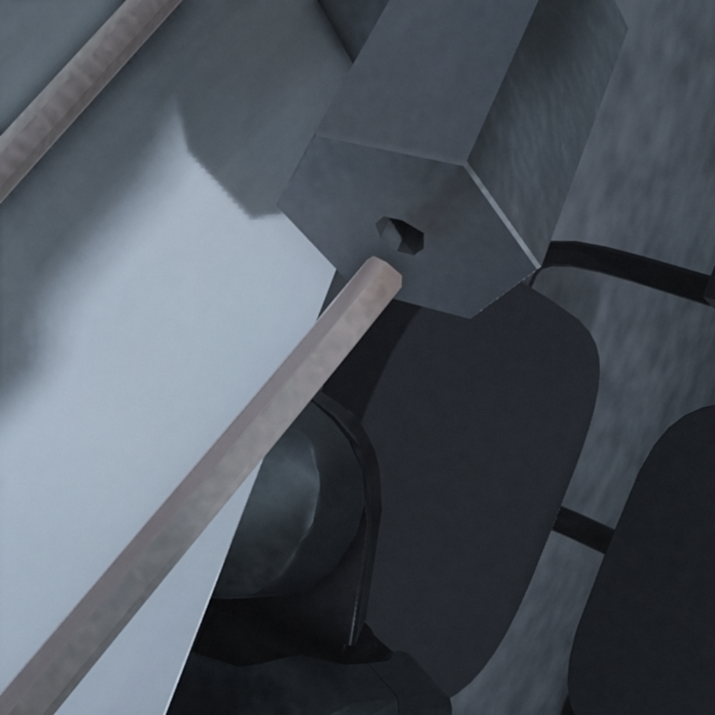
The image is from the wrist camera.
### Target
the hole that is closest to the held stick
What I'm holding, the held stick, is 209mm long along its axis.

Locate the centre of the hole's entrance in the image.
(400, 236)
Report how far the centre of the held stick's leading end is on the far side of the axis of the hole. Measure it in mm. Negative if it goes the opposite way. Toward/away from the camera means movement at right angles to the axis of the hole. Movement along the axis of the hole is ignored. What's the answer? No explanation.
0.8
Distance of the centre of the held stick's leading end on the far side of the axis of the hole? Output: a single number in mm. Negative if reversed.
0.8
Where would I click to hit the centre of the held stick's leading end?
(384, 272)
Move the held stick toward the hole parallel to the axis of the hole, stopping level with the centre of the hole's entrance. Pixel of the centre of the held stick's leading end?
(400, 239)
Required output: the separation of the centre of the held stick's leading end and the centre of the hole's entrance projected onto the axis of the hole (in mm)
6.7 mm
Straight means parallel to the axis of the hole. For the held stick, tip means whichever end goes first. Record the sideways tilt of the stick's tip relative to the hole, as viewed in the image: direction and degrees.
Right, 13°
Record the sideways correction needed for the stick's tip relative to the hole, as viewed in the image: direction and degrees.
Left, 13°
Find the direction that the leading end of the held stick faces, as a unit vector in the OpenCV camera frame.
[0.58, -0.73, 0.36]
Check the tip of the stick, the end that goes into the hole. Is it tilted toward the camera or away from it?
Toward the camera
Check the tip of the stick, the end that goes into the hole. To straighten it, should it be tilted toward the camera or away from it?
Away from it
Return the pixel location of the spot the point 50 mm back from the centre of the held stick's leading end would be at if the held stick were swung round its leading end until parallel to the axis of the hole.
(240, 581)
